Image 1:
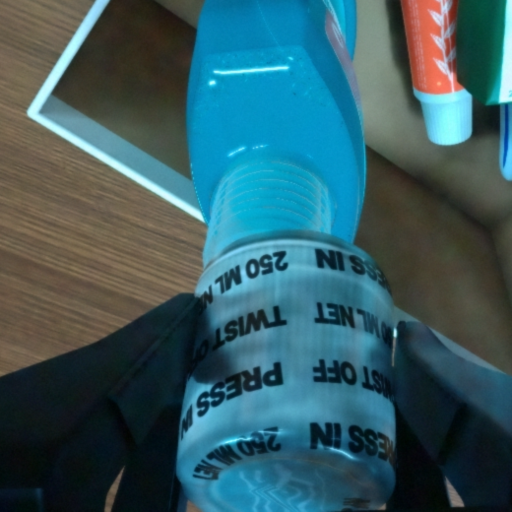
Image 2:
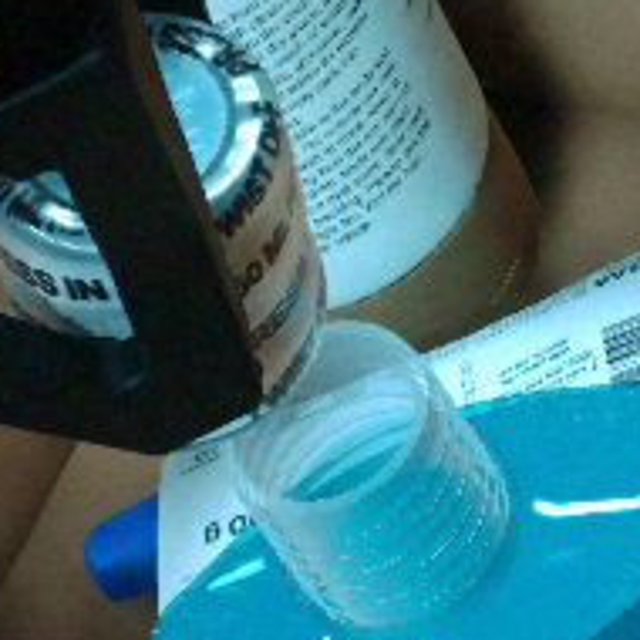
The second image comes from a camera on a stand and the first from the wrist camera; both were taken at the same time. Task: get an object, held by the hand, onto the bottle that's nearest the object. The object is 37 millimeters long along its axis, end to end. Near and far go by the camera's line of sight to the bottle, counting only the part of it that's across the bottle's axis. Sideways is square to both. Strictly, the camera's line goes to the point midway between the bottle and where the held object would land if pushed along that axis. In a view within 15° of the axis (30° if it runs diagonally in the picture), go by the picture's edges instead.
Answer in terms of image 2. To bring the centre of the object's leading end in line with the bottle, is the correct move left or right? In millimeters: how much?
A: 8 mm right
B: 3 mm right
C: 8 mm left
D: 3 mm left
A

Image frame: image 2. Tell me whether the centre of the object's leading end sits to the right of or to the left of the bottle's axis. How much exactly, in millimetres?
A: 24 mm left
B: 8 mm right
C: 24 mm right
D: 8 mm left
D

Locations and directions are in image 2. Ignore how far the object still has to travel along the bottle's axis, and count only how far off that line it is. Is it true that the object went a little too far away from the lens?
Yes

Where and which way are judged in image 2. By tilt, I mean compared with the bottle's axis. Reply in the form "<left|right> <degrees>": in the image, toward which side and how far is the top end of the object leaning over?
right 13

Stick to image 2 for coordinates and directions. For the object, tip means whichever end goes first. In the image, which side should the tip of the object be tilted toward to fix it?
Right

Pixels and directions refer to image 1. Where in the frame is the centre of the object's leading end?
[294, 285]

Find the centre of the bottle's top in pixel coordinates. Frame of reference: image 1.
[265, 279]

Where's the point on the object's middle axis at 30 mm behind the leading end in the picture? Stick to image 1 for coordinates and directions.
[287, 450]

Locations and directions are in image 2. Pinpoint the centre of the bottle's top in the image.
[322, 416]

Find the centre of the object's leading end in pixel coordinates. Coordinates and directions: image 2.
[177, 336]

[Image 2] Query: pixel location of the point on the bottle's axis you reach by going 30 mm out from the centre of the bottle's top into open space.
[218, 266]

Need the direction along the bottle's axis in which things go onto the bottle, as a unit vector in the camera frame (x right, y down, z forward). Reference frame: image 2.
[0.34, 0.52, 0.79]

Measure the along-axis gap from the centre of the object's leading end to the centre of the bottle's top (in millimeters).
14 mm

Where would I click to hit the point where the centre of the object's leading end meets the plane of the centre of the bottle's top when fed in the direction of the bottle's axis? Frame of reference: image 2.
[224, 403]

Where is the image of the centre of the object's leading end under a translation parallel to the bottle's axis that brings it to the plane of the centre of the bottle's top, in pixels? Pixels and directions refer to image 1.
[296, 237]

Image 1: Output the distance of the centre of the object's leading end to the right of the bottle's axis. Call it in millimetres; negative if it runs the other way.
5
